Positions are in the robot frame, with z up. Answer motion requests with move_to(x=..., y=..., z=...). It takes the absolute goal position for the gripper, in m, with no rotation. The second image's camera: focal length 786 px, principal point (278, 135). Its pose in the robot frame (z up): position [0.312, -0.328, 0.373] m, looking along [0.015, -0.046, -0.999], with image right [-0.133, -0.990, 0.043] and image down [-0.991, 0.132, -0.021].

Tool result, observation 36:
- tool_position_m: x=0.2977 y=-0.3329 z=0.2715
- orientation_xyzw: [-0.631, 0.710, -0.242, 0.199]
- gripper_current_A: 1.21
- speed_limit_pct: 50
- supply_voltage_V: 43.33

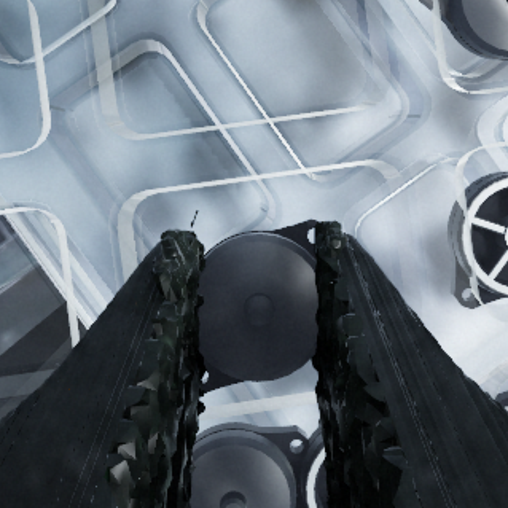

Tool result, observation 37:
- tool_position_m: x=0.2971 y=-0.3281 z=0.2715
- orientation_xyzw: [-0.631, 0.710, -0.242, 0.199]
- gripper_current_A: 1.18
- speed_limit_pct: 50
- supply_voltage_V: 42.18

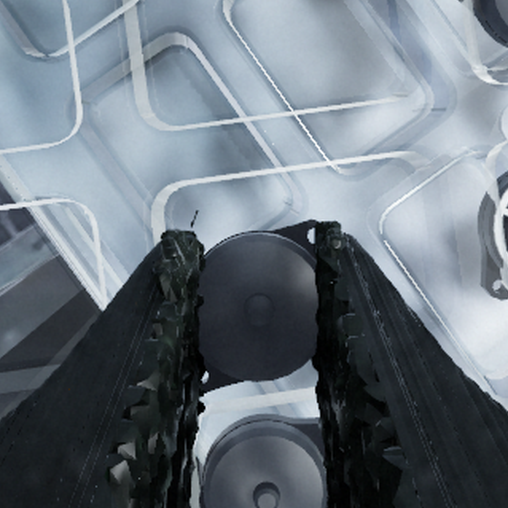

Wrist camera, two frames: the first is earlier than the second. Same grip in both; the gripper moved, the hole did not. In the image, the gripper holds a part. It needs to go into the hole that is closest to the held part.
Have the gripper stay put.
move_to(x=0.2971, y=-0.3281, z=0.2715)
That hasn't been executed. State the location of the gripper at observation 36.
x=0.2977 y=-0.3329 z=0.2715
